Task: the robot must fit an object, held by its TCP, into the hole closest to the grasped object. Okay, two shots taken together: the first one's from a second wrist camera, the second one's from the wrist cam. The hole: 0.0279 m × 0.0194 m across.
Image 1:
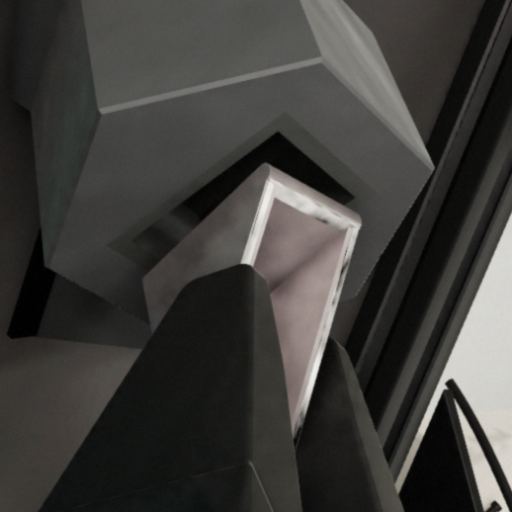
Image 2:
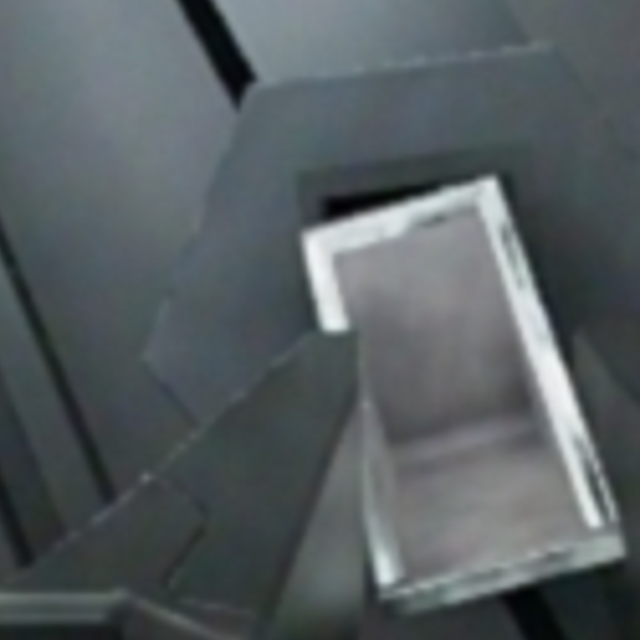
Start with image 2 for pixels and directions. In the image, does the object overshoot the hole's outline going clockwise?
No.
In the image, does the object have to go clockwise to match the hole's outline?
Yes.
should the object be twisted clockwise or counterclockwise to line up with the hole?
clockwise
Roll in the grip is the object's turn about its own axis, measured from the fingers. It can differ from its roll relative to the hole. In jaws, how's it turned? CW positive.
-15°
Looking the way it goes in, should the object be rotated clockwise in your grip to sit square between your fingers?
Yes
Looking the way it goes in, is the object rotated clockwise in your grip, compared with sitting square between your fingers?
No
